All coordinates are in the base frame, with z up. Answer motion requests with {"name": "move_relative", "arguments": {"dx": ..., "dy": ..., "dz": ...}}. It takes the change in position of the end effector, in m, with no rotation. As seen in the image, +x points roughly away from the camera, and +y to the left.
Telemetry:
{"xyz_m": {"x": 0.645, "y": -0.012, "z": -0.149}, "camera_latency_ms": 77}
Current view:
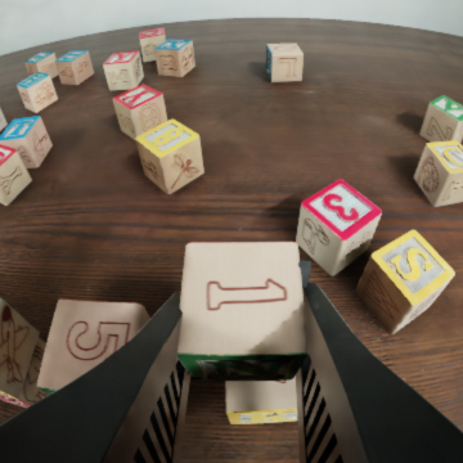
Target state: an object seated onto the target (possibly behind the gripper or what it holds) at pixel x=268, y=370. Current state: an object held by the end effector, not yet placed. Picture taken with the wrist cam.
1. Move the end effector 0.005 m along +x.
{"name": "move_relative", "arguments": {"dx": 0.005, "dy": 0.000, "dz": 0.000}}
